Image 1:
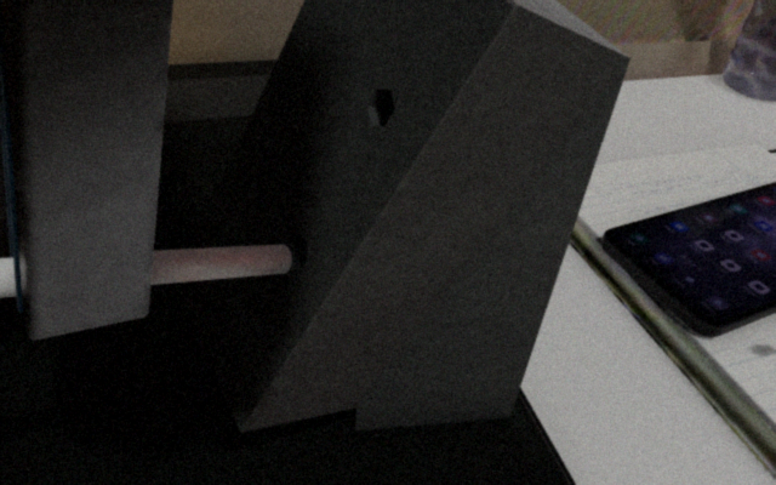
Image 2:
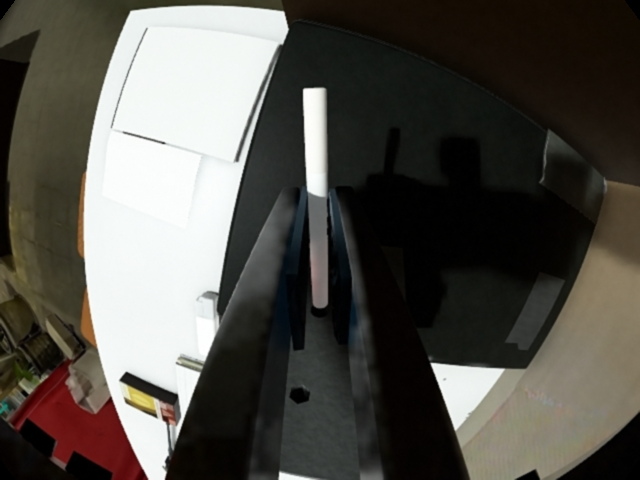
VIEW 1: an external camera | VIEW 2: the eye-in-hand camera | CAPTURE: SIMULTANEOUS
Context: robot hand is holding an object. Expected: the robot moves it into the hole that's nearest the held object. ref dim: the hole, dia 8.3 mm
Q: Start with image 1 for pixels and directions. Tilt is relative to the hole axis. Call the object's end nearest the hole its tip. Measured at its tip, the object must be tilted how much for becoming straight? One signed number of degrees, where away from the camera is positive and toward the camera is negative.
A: +2°
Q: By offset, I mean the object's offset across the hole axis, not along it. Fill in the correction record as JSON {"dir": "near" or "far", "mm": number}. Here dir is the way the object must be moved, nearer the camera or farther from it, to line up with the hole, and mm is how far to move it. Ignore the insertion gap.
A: {"dir": "near", "mm": 1.5}
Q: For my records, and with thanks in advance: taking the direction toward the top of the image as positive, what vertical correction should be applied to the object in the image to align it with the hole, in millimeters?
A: +1.6 mm
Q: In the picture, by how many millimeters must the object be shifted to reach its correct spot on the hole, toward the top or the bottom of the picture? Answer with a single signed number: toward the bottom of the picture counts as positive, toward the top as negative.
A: -1.6 mm
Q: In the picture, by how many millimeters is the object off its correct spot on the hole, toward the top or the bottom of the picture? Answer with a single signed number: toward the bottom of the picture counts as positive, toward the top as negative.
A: +1.6 mm
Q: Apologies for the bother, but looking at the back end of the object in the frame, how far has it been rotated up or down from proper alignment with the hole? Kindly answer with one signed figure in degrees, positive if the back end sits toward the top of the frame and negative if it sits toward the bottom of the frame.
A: -3°
